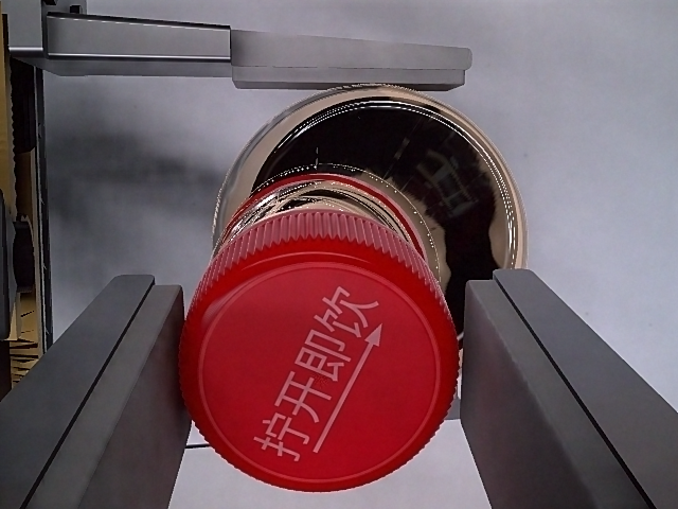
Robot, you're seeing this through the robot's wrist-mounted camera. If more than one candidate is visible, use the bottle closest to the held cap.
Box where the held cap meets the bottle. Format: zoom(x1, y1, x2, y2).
zoom(120, 89, 540, 509)
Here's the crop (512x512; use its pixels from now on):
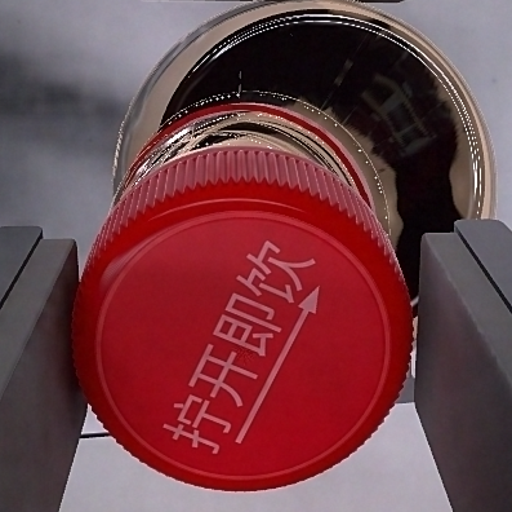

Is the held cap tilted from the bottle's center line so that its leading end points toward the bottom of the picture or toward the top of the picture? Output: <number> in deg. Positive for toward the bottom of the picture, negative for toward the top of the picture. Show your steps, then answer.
Leading end at (241, 293)
10 mm back along its center line: (243, 338)
If it were straight, that would be at (218, 318)
The difference has a component of 20.7 px toward the bottom of the picture
At about 11.31 px/mm, that's 20.7 / 11.31 = 1.8 mm
Its rear end leans asin(1.8 / 10) = 10° that way, so its leading end points toward the top of the picture
Answer: -10

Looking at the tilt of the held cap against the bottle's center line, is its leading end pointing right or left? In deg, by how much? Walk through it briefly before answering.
Leading end at (241, 293)
10 mm back along its center line: (243, 338)
If it were straight, that would be at (218, 318)
The difference has a component of 23.5 px right
At about 11.31 px/mm, that's 23.5 / 11.31 = 2.1 mm
Its rear end leans asin(2.1 / 10) = 12° that way, so its leading end points left
Answer: left, 12 degrees

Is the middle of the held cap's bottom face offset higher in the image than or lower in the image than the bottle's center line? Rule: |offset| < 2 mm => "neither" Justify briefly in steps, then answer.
Leading end at (241, 293), bottle at (219, 255)
Gap along the axis ≈ 4.5 mm
Pushed straight on, it lands at (250, 284)
Its miss has a component of 28.2 px toward the bottom of the picture
Scale that way ≈ 9.74 px/mm
Offset = 28.2 / 9.74 = 2.9 mm
Answer: lower

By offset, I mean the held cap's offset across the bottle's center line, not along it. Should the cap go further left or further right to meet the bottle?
left

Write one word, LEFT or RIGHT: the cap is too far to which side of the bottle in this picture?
RIGHT

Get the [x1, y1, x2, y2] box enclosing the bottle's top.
[101, 131, 343, 375]

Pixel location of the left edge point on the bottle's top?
(100, 251)

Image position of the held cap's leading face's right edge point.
(395, 286)

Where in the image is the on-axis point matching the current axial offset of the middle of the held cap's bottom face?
(209, 262)
